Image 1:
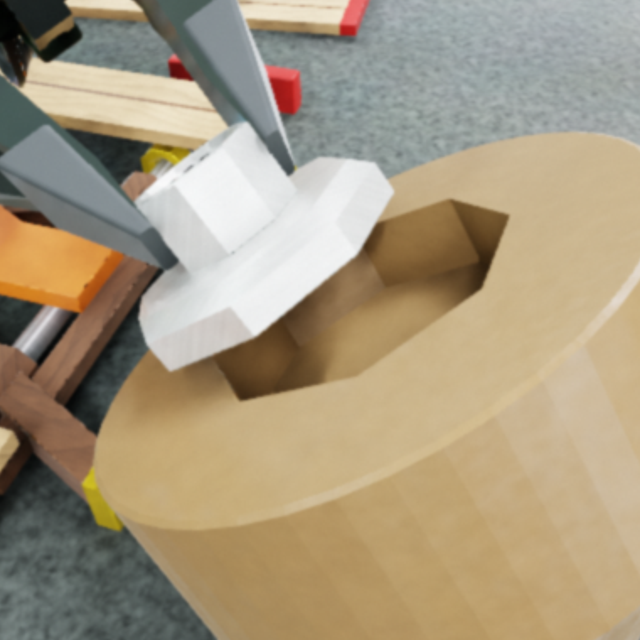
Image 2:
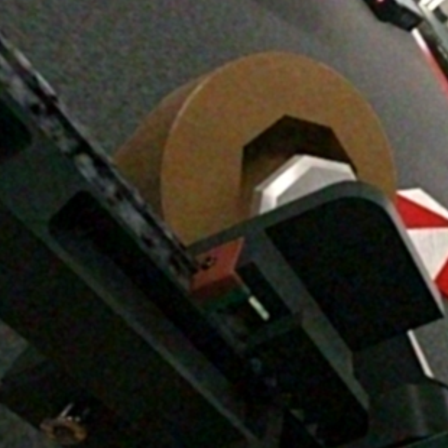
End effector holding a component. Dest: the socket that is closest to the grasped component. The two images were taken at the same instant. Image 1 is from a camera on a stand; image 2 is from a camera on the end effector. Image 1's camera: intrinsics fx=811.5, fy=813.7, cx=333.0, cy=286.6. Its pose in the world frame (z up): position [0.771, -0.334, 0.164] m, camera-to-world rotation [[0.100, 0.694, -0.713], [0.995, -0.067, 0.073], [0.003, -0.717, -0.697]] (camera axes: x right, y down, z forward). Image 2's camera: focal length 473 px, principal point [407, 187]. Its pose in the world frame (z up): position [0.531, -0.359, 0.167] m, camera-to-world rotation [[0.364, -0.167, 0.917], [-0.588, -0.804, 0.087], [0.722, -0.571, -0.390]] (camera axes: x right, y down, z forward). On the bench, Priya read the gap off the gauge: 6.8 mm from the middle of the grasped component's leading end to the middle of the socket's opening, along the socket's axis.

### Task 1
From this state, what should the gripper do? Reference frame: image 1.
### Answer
Swing the component's back end 6° right and 3° to the near side, pivoting on its leading end. Move the component 10.2 mm right and 9.5 mm to the near side. Then push it straight in.
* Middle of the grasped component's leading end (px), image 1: [272, 271]
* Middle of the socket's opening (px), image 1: [355, 289]
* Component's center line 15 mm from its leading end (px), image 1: [218, 201]
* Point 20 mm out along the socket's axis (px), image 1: [294, 185]
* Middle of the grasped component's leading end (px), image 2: [308, 224]
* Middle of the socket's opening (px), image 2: [303, 187]
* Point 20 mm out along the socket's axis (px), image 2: [337, 183]
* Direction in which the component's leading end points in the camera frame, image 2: [-0.73, -0.06, 0.68]
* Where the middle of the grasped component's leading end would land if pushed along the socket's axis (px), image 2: [297, 224]
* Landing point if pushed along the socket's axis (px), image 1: [292, 303]
